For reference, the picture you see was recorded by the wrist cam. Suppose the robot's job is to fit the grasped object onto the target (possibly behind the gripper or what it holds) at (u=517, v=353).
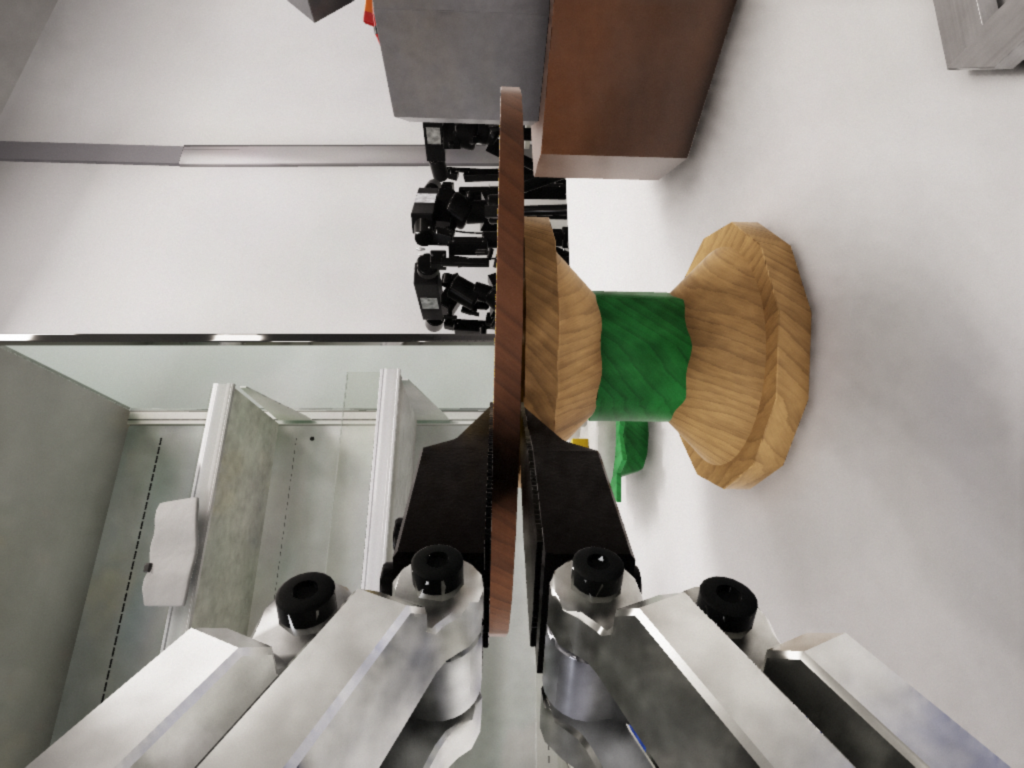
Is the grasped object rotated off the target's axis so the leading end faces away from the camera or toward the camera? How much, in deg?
0°

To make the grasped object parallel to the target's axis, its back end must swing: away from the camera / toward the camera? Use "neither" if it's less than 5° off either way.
neither

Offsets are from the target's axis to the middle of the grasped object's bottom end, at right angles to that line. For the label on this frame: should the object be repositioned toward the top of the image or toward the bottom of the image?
Top

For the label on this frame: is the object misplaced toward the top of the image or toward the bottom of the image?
Bottom

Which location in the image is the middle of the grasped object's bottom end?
[509, 366]

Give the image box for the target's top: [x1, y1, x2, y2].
[512, 218, 524, 483]

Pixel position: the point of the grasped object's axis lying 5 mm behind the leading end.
[494, 366]

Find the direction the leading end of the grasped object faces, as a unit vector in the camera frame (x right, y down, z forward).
[1.00, 0.02, 0.03]

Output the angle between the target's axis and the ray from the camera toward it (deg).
87°

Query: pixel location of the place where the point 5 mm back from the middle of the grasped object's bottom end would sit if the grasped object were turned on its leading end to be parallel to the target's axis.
[494, 366]

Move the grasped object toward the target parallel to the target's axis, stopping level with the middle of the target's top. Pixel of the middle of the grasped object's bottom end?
[520, 366]
